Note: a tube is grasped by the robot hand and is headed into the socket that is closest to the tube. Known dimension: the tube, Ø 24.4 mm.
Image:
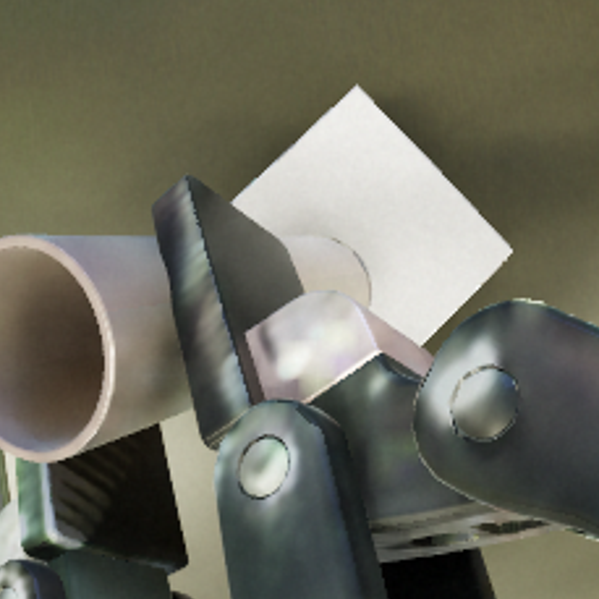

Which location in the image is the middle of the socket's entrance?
(313, 292)
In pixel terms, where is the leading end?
(314, 294)
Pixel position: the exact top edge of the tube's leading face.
(312, 236)
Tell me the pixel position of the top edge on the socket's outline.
(313, 233)
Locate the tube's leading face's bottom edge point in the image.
(315, 350)
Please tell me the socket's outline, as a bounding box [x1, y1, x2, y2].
[254, 233, 371, 350]
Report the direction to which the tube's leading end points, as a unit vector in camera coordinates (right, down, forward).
[0.44, 0.09, 0.89]
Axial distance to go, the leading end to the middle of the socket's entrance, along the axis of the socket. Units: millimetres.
Can't tell exactly from nearly end-on: about 0 to 9 mm. A side view would help.
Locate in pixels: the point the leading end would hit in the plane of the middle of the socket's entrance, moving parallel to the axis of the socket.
(312, 293)
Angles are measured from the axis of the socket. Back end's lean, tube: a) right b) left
b
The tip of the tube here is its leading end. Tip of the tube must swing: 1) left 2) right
1
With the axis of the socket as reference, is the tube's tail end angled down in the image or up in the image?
Down
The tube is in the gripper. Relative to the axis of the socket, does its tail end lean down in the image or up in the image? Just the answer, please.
Down
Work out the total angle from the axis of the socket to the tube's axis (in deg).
24
